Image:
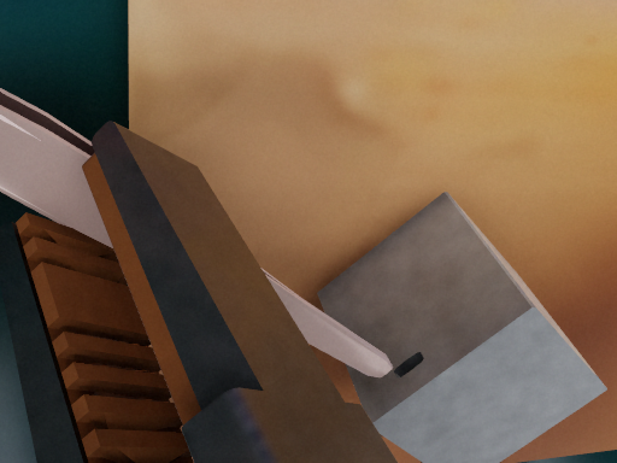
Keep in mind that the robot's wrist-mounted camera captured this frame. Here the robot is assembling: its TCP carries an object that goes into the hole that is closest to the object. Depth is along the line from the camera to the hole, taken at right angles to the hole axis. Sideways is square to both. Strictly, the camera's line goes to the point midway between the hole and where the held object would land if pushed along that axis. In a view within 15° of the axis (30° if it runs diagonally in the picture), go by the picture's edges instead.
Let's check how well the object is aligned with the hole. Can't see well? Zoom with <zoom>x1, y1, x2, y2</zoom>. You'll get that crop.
<zoom>260, 260, 450, 450</zoom>
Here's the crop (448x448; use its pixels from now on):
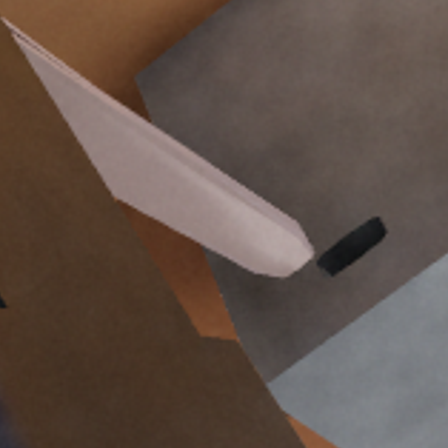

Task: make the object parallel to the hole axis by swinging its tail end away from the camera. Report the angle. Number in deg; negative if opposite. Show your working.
Leading end at (295, 259)
20 mm back along its center line: (153, 172)
If it were straight, that would be at (153, 148)
The difference has a component of 13.9 px nearer to the camera
At about 8.78 px/mm, that's 13.9 / 8.78 = 1.6 mm
Its tail end leans asin(1.6 / 20) = 5° that way, so its leading end points further from the camera
So: +5

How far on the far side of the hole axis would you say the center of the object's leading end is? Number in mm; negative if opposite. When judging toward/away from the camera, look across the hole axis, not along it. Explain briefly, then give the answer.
Leading end at (295, 259), hole at (351, 247)
Gap along the axis ≈ 3.7 mm
Pushed straight in, it lands at (318, 277)
Its miss has a component of 7.9 px further from the camera
Scale that way ≈ 9.07 px/mm
Offset = 7.9 / 9.07 = 0.9 mm
So: +0.9

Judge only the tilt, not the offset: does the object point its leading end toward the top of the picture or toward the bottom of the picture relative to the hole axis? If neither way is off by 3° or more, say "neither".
up

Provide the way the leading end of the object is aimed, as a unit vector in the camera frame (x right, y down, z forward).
[0.61, 0.46, 0.65]

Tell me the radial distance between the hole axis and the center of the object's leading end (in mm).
3.8
